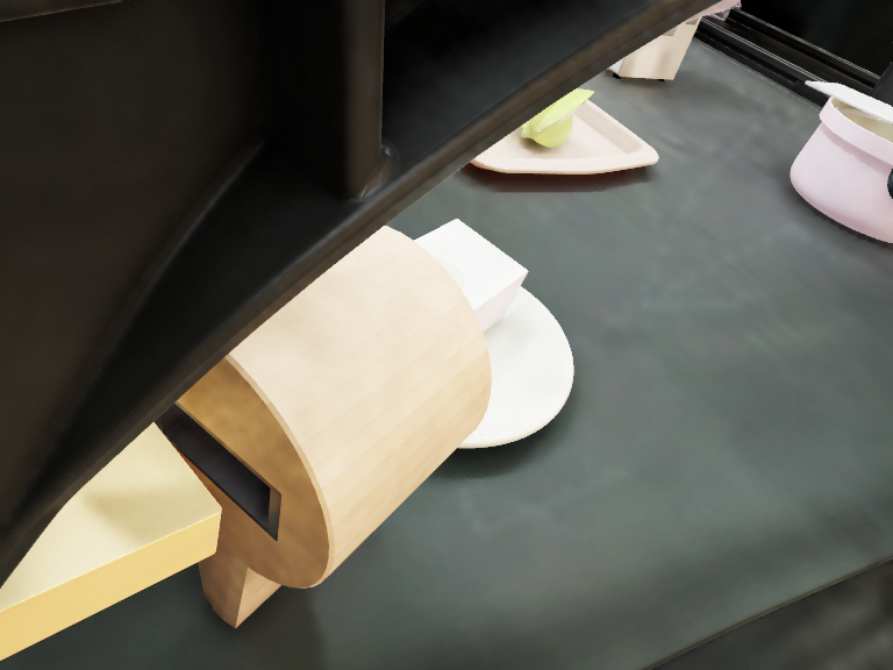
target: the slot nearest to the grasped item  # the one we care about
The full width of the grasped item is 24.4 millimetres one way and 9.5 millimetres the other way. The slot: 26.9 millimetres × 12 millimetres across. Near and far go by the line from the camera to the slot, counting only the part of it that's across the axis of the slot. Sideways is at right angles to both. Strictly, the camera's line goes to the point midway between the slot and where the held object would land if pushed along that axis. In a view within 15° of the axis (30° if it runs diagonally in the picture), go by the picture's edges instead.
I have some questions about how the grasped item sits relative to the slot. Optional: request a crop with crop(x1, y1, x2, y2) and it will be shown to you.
crop(0, 290, 380, 670)
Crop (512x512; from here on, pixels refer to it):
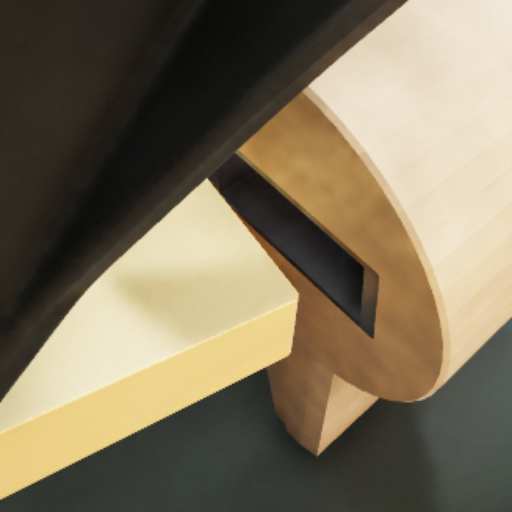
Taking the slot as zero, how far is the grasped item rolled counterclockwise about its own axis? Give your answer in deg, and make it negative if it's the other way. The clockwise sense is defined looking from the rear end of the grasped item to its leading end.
5
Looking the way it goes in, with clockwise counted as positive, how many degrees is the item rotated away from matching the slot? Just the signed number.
-5
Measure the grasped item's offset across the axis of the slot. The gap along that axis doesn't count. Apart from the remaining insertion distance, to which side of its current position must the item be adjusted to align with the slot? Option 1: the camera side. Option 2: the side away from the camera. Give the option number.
1
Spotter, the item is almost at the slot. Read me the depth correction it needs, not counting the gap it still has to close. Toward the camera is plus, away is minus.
+4.2 mm
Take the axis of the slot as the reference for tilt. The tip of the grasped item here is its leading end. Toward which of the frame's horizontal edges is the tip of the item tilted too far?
Toward the bottom edge
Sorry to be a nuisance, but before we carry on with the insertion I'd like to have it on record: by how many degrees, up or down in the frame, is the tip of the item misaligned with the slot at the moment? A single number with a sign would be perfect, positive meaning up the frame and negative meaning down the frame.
-14°
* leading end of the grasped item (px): (246, 258)
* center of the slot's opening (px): (286, 227)
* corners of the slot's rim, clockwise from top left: (212, 132), (364, 267), (360, 323), (219, 193)
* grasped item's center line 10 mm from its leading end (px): (159, 292)
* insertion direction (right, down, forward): [0.58, -0.43, 0.69]
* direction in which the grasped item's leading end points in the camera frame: [0.66, -0.20, 0.73]
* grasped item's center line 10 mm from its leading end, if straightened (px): (168, 311)
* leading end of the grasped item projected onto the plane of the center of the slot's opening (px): (277, 237)
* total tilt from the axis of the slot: 14°
